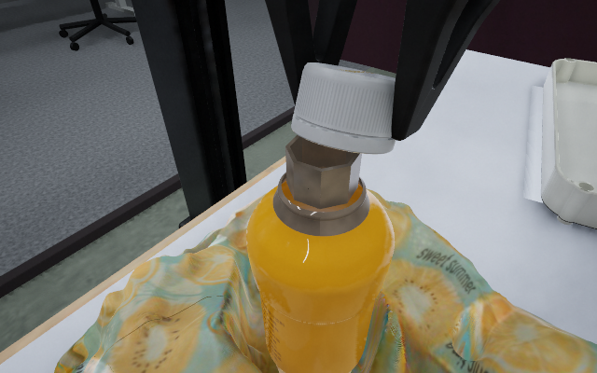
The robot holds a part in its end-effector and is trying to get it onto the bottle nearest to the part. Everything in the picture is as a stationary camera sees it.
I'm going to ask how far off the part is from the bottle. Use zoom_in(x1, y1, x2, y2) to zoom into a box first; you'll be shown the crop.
zoom_in(240, 10, 470, 240)
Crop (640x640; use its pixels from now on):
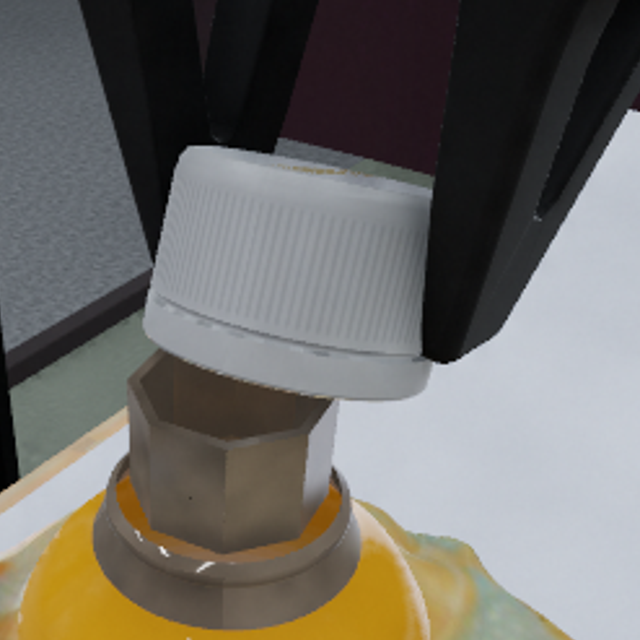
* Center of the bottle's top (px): (233, 384)
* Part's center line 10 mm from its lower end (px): (304, 262)
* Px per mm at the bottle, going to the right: 8.2
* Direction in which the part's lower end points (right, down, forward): [-0.18, 0.91, 0.37]
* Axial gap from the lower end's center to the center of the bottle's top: 9.8 mm
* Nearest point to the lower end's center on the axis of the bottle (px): (236, 313)
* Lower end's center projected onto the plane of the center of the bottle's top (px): (277, 427)
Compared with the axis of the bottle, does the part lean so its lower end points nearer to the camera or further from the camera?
Nearer
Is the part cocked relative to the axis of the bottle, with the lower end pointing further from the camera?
No
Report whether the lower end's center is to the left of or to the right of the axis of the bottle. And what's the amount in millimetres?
5.5 mm right
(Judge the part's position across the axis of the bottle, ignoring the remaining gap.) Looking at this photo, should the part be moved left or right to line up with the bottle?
It should be moved left.
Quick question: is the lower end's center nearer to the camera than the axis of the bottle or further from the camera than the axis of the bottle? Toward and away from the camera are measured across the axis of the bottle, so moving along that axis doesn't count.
Nearer
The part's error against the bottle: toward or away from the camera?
Toward
